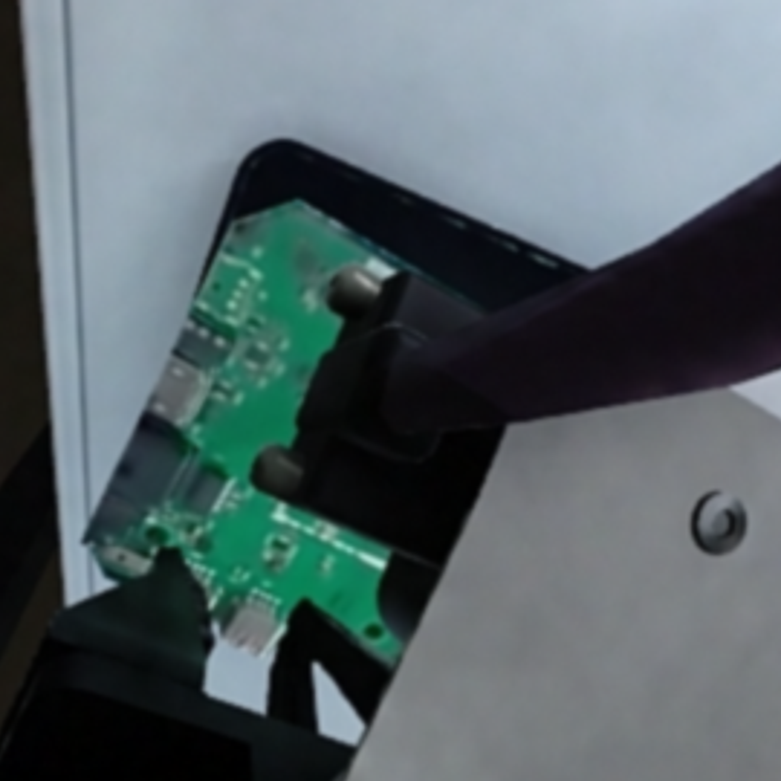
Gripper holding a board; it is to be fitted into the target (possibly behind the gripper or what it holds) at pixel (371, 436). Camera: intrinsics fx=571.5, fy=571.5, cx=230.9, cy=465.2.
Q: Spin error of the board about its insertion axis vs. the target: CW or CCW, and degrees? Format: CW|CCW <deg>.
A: CW 6.9
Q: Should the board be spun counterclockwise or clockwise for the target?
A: Counterclockwise
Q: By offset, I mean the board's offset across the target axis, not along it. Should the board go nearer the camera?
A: Yes
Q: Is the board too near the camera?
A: No
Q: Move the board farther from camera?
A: No
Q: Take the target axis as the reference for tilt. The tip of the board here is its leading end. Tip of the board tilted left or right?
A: Left
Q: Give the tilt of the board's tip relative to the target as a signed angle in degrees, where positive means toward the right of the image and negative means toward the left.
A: -7.1°
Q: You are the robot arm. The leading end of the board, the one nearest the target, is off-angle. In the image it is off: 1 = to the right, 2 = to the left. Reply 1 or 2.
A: 2
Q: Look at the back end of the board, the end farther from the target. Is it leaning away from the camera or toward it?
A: Toward it
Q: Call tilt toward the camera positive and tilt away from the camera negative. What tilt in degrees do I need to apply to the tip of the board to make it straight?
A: +5.7°
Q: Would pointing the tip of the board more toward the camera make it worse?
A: No
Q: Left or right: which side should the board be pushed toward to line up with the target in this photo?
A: right
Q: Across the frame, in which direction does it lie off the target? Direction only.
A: left
